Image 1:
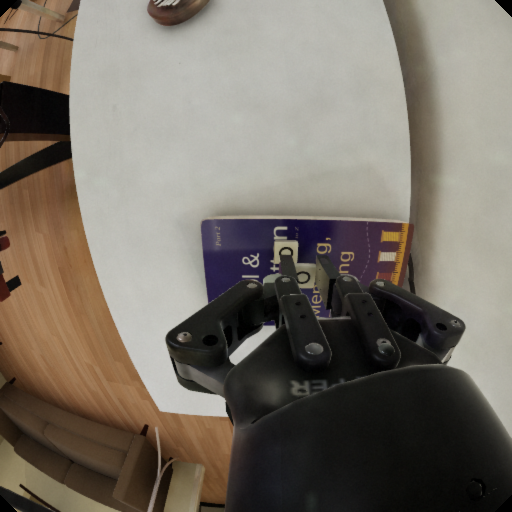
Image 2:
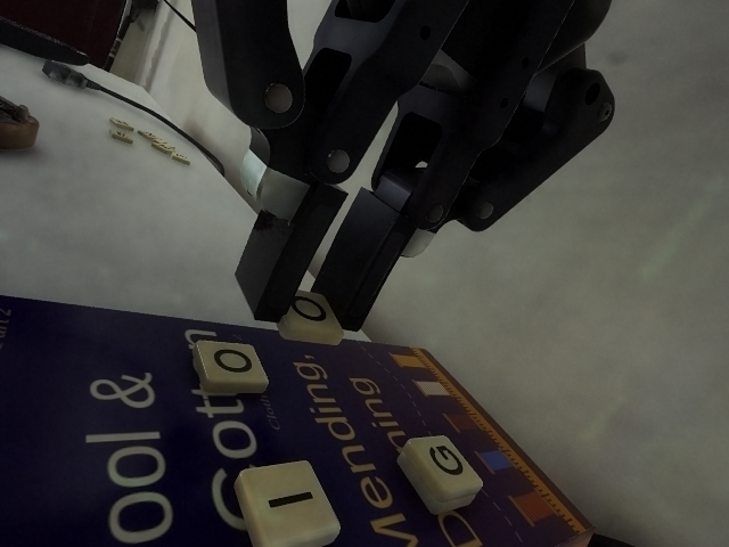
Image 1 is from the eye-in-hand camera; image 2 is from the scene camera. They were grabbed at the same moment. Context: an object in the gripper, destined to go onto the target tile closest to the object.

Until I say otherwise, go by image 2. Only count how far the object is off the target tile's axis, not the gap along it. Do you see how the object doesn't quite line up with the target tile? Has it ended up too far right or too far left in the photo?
It's ended up too far right.

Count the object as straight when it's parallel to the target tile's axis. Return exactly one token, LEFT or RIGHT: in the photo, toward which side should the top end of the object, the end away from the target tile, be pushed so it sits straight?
LEFT

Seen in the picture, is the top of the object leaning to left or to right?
right

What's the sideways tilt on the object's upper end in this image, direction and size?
Right, 3°

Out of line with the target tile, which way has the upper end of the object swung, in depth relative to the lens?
Toward the lens

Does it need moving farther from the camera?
Yes.
